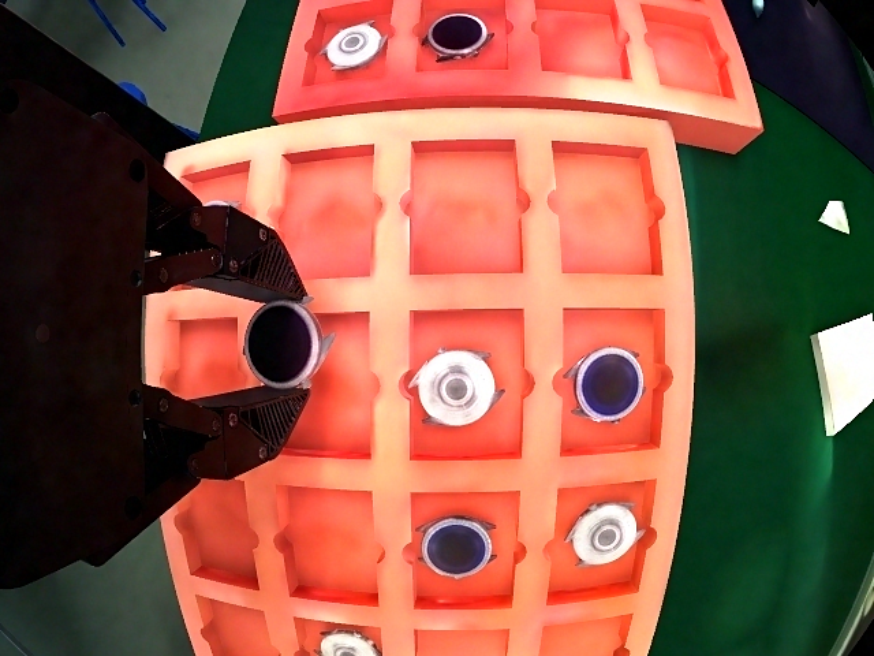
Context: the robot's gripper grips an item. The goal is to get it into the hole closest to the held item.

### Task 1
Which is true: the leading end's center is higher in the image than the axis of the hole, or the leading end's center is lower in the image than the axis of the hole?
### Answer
higher
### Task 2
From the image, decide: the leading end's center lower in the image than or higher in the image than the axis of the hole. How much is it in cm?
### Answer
2.37 cm higher
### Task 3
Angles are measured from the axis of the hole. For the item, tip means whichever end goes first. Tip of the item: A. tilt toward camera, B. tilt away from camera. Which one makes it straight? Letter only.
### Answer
B
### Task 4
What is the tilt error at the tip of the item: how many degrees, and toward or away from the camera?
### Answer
4° toward the camera
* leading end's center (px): (288, 344)
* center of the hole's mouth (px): (317, 386)
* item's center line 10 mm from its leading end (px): (278, 344)
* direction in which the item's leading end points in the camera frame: [0.16, 0.05, 0.99]
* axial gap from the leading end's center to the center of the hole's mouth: 2.92 cm
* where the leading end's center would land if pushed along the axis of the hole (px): (311, 344)
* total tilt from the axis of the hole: 5°
